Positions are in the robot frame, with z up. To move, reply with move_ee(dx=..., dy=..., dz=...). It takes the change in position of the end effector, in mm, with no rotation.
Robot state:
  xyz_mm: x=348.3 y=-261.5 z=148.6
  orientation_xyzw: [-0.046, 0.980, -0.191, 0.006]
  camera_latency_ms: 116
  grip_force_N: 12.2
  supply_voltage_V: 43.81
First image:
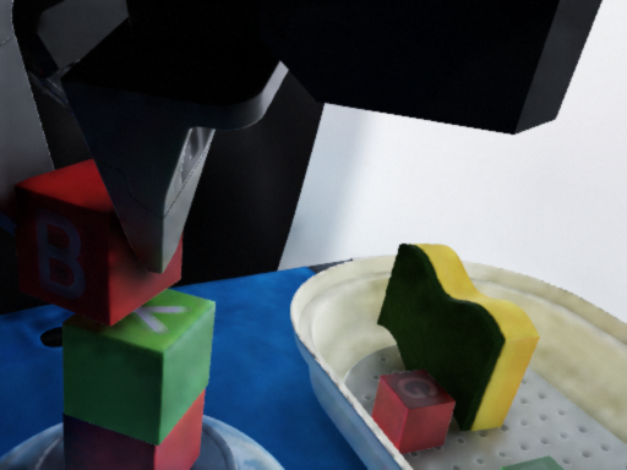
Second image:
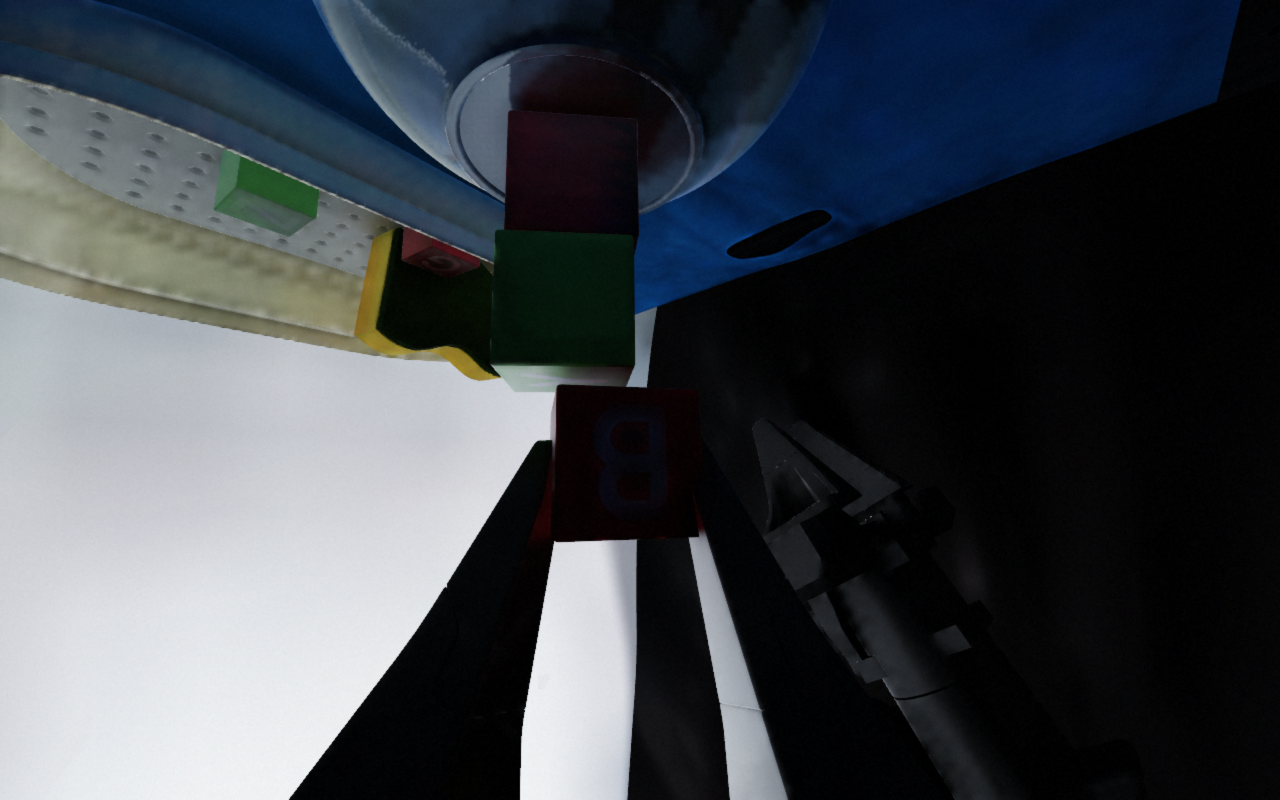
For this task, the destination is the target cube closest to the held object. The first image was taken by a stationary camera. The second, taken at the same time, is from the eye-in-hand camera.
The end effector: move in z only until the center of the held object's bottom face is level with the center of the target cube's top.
move_ee(dx=0.0, dy=0.0, dz=-4.7)
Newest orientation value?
[-0.046, 0.980, -0.191, 0.006]
